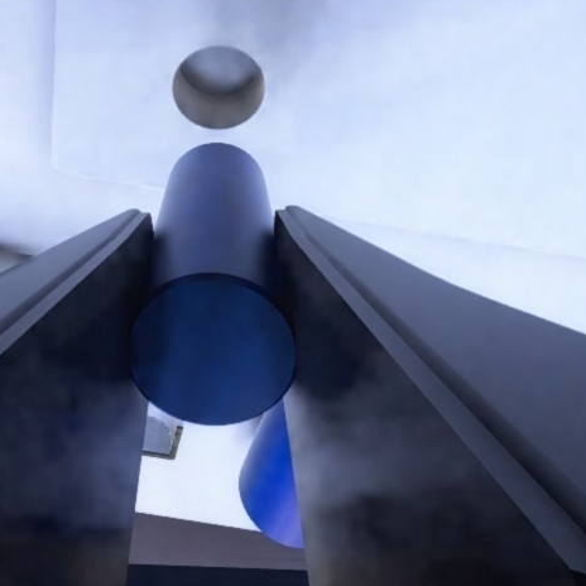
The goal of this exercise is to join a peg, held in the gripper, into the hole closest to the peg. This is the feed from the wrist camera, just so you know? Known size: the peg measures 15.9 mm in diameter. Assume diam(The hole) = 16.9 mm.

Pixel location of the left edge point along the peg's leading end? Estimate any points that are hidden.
[167, 188]
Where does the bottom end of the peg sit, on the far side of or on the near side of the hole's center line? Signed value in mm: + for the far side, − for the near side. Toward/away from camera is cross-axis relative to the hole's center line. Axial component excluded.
5.5
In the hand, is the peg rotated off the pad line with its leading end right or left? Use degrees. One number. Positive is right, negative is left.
0.0
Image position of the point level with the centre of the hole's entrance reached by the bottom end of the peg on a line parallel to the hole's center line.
[219, 115]
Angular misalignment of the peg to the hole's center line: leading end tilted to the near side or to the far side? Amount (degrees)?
far side, 18.5°
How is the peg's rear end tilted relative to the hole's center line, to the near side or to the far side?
near side
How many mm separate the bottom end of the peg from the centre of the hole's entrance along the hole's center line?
24.2 mm
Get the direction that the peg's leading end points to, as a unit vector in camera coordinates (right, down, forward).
[0.09, -0.34, 0.94]
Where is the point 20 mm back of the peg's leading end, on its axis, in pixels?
[214, 234]
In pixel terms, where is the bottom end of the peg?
[216, 189]
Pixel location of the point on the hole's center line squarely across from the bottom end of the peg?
[215, 161]
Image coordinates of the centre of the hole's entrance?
[218, 89]
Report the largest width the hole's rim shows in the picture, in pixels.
92 px
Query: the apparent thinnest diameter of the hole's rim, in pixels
82 px
